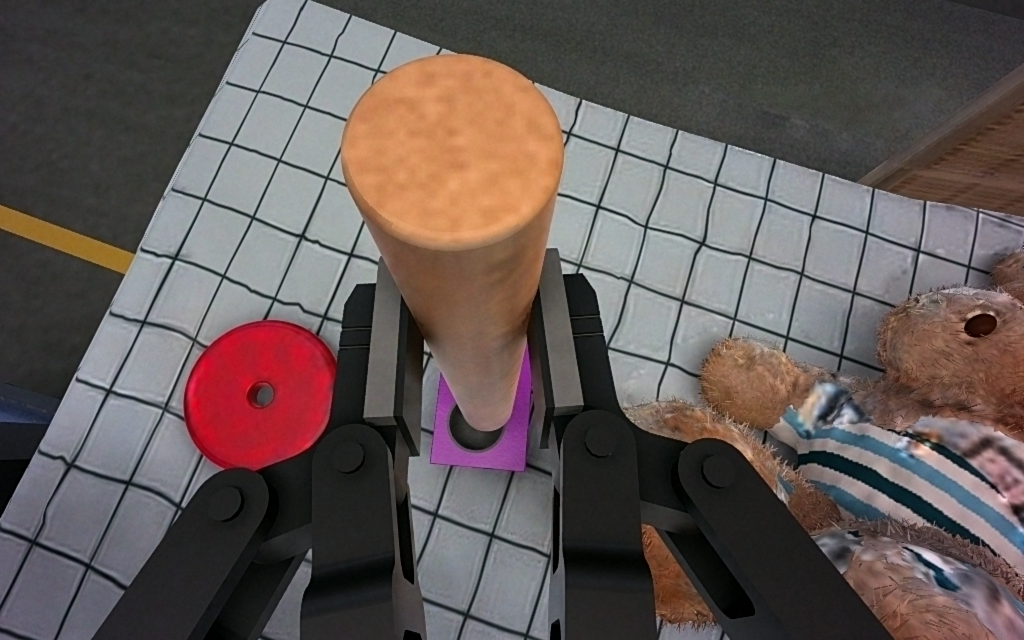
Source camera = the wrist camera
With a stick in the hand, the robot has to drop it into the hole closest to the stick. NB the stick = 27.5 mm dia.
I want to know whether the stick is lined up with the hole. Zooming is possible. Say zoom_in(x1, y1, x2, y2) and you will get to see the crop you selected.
zoom_in(410, 330, 550, 470)
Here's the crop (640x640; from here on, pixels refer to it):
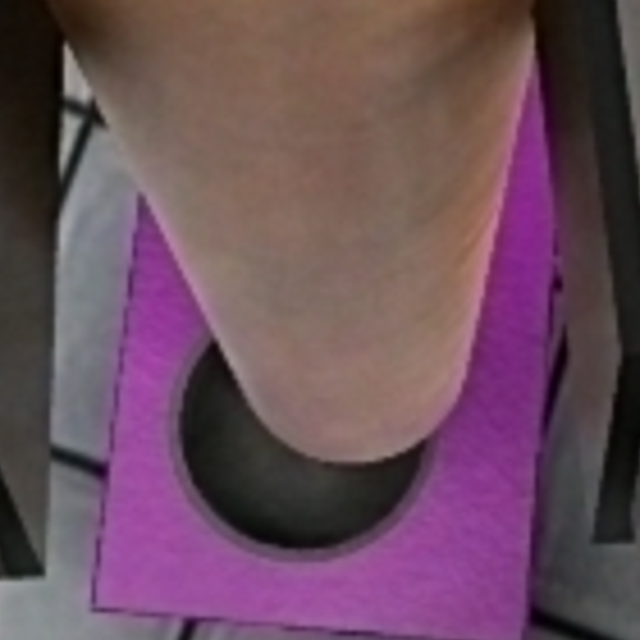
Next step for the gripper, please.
Swing the stick's top 3° down in the image, pivoting on its lower end. Move the stick 6.5 mm left and 7.9 mm down in the image. Then guide it straight in.
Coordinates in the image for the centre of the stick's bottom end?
[352, 346]
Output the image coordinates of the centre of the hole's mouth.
[303, 423]
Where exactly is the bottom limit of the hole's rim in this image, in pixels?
[301, 550]
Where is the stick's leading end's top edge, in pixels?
[354, 230]
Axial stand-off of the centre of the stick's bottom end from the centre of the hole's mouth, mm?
Hard to tell from nearly end-on: about 8 to 41 mm. A look from the side would help.
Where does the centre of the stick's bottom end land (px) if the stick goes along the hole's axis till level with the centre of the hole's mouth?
[355, 359]
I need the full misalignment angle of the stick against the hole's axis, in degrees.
3
